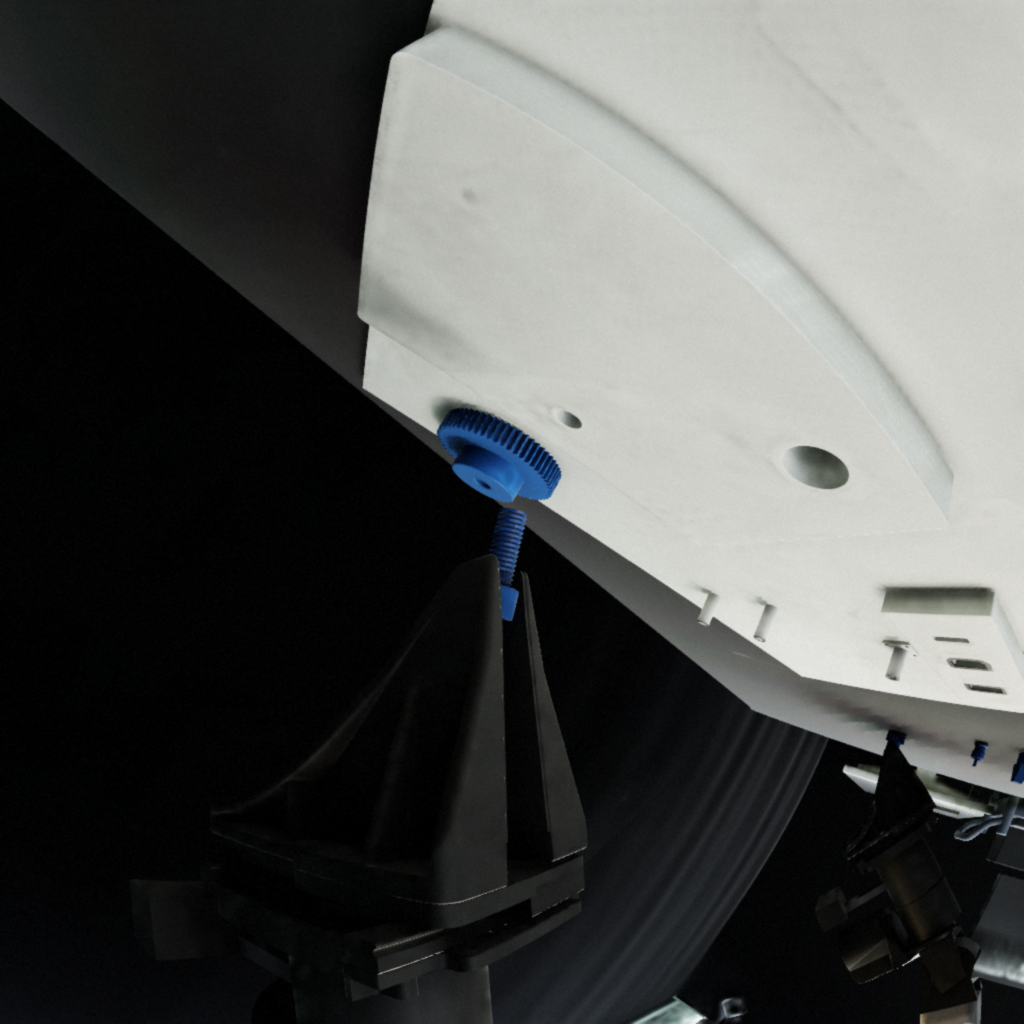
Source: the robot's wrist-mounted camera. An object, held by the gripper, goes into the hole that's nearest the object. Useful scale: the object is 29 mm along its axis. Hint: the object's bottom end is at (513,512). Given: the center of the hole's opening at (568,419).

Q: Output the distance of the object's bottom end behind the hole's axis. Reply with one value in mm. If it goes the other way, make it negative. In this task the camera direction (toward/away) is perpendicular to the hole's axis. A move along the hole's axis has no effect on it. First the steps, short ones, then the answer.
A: Leading end at (513,512), hole at (568,419)
Gap along the axis ≈ 34.6 mm
Pushed straight in, it lands at (569,412)
Its miss has a component of 7.1 px toward the viewer
Scale that way ≈ 1.48 px/mm
Offset = 7.1 / 1.48 = 4.8 mm
=> -4.8
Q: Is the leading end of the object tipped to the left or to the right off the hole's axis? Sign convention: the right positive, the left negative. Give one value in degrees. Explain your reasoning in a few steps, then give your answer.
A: Leading end at (513,512)
10 mm back along its center line: (504,547)
If it were straight, that would be at (495,544)
The difference has a component of 10.0 px to the right
At about 3.74 px/mm, that's 10.0 / 3.74 = 2.7 mm
Its tail end leans asin(2.7 / 10) = 16° that way, so its leading end points to the left
=> -16
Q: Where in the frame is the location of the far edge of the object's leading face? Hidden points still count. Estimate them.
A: (511,515)
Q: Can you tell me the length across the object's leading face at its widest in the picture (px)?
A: 30
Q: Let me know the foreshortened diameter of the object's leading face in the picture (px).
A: 7
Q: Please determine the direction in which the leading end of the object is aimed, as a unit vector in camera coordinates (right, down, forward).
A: [0.23, -0.95, 0.23]
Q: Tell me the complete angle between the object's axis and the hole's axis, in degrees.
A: 15
